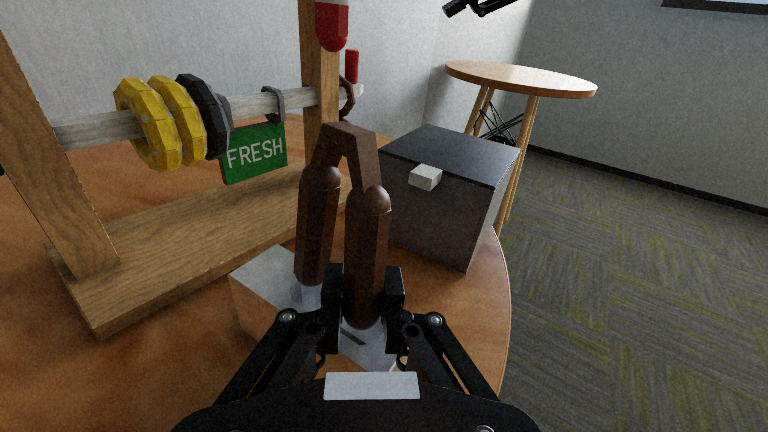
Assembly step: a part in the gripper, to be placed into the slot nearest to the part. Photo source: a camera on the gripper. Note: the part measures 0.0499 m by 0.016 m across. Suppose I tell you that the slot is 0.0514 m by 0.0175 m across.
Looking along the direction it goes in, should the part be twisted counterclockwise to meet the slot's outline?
Yes.
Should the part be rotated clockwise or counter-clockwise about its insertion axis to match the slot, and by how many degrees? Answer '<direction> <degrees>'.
counter-clockwise 9.0
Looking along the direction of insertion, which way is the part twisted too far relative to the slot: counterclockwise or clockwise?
clockwise
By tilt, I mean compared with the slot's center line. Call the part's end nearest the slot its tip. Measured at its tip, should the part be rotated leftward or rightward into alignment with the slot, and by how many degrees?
Rightward, 3.0°
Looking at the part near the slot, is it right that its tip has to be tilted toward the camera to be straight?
No
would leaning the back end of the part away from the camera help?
no
